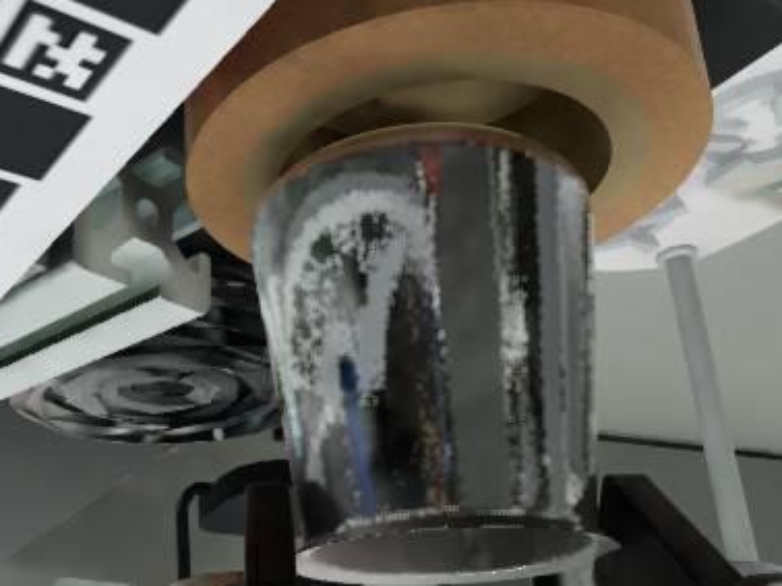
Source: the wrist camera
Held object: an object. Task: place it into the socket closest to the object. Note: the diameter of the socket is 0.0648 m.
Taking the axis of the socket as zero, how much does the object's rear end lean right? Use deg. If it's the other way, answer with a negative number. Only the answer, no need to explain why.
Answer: -1.3
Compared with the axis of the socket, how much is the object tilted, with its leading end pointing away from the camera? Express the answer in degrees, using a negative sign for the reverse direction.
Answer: 0.6
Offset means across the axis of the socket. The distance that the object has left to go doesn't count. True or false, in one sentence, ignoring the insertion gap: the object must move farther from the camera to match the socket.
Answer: True, it must move farther from the camera.
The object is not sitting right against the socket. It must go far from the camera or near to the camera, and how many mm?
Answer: Far from the camera, by 4.6 mm.
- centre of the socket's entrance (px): [440, 183]
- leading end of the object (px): [415, 206]
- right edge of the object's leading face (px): [571, 188]
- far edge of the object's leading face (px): [423, 273]
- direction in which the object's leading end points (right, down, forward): [-0.02, -0.94, 0.34]
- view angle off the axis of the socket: 59.4°
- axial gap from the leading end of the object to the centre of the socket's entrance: 6.9 mm
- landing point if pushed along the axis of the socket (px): [411, 175]
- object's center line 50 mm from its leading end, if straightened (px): [440, 458]
